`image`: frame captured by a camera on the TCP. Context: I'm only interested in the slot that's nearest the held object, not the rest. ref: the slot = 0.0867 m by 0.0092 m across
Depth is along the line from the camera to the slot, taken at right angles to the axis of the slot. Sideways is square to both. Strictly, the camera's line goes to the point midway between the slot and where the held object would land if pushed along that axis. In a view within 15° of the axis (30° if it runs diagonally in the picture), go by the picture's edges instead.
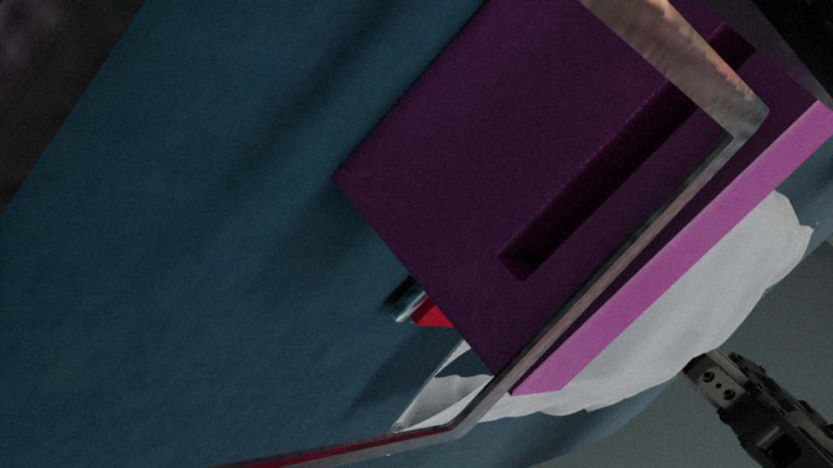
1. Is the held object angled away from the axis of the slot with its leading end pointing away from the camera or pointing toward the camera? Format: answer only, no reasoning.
Toward
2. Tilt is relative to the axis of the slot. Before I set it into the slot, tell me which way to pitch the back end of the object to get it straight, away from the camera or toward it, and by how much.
Toward the camera by 2°
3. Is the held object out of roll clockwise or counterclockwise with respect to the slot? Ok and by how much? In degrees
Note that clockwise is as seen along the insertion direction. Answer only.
Counterclockwise, 1 degree
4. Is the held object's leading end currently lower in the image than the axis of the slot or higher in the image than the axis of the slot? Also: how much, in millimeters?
Lower, 30.7 mm
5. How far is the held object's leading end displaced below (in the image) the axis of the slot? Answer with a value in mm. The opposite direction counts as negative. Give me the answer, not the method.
30.7
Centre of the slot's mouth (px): (651, 124)
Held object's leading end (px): (600, 280)
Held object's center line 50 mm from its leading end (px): (470, 269)
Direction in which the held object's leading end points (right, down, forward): [0.51, 0.07, 0.85]
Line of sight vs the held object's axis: 20 degrees
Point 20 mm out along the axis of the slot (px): (626, 102)
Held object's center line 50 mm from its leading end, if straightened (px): (494, 256)
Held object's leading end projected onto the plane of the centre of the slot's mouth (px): (637, 289)
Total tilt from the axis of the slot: 5 degrees
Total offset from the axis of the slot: 34.4 mm
